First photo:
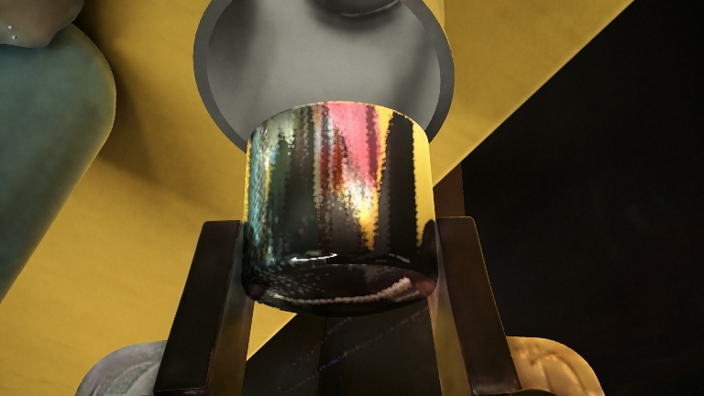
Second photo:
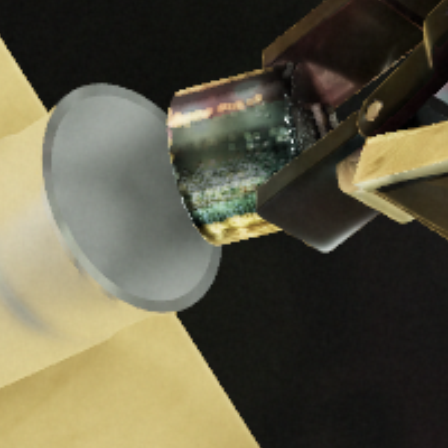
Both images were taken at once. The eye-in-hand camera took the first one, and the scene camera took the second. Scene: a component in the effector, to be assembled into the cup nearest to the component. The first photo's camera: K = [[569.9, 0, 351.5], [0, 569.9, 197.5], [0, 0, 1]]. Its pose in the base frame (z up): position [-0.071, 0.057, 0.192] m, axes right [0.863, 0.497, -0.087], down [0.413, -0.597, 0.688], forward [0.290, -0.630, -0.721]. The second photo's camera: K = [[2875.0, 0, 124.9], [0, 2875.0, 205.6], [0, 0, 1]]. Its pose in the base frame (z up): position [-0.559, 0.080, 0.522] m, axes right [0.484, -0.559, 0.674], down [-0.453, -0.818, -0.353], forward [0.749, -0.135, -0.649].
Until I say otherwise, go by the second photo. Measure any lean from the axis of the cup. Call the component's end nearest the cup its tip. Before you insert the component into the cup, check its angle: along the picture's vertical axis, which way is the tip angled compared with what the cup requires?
Up

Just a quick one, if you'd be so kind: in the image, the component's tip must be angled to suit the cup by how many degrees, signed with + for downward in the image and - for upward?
+12°

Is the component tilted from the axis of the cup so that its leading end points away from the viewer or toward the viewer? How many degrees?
toward, 19°

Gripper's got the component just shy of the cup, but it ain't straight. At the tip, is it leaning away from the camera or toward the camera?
Toward

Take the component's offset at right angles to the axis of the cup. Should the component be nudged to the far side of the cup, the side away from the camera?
No

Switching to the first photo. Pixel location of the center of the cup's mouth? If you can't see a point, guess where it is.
(322,84)

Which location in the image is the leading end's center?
(338,149)

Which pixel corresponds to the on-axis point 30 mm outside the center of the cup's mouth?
(302,173)

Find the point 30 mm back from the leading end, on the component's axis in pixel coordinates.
(340,289)

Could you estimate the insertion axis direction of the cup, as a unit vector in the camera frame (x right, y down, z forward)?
[0.09, -0.69, 0.72]

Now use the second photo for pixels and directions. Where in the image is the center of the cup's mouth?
(132,197)

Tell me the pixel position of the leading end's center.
(197,168)

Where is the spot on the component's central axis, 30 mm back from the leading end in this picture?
(316,137)

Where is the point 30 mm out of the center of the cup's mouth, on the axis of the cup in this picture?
(221,151)

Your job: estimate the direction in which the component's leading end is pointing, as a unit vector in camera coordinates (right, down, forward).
[-0.90, 0.23, 0.36]

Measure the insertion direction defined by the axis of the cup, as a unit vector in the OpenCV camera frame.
[-0.67, 0.35, 0.65]

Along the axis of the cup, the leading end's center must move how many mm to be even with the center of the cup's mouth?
15.6 mm

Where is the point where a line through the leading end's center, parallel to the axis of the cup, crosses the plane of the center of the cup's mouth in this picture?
(152,192)

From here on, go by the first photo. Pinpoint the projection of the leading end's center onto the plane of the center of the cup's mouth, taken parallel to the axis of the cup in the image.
(345,106)
